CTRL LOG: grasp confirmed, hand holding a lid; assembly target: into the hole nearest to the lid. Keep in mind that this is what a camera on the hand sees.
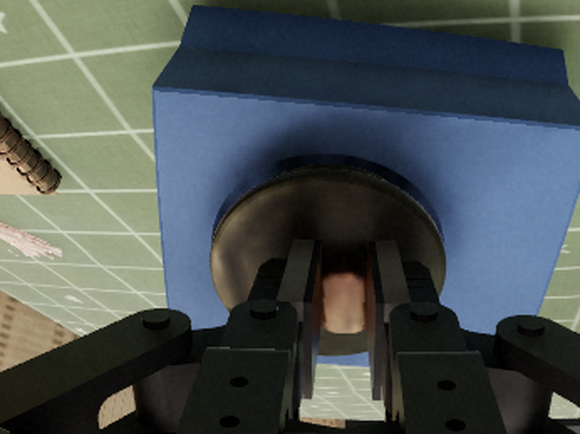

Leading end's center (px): (328, 242)
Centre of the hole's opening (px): (327, 255)
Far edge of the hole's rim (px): (323, 337)
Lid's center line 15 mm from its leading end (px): (327, 279)
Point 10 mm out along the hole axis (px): (326, 279)
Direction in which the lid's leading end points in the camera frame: [-0.02, -0.48, 0.88]

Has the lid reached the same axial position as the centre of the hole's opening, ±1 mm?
Yes
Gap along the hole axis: 0 mm
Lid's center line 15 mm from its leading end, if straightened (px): (327, 279)
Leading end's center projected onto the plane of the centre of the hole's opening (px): (329, 241)

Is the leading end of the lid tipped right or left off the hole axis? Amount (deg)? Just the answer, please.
0 degrees

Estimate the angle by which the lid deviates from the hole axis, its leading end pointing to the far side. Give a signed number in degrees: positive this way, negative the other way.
0

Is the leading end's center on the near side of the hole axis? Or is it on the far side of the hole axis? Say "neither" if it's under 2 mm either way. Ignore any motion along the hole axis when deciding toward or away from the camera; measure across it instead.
Near side

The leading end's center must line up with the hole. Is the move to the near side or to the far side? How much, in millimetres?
5 mm to the far side
